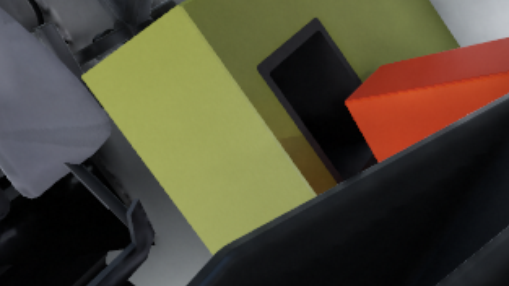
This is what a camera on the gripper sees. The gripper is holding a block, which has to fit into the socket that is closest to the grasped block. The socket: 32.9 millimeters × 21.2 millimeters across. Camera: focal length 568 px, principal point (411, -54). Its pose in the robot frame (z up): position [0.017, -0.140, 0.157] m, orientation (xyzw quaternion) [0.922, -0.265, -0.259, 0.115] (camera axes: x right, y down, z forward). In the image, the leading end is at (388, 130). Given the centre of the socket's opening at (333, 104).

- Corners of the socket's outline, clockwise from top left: (268, 73), (319, 29), (389, 130), (348, 187)
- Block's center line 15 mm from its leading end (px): (435, 124)
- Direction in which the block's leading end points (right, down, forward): [-0.73, 0.29, 0.62]
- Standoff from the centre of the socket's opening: 8.5 mm
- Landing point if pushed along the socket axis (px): (365, 138)

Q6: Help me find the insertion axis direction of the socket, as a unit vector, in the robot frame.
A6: [-1.00, 0.00, 0.00]

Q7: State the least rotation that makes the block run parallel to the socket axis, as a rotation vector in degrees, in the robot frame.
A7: [0, 7, 7]

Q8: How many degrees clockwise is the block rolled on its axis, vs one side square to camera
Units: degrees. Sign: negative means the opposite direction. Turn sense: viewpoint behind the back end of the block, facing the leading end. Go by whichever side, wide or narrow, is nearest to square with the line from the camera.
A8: -33

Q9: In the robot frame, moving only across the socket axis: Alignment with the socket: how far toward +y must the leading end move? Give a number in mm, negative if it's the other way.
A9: 12.3

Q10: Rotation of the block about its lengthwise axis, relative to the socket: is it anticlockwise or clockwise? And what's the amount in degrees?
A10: Clockwise, 1°

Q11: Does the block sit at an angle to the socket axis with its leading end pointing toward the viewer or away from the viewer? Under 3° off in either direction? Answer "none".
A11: Away

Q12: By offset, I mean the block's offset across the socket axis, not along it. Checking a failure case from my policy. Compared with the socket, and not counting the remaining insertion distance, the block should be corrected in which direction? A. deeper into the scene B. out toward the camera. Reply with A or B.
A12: B

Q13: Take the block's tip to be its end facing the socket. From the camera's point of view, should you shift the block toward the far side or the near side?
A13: The near side

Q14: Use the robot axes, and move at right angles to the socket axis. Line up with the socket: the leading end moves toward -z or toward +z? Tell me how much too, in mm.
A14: +z, 2.2 mm
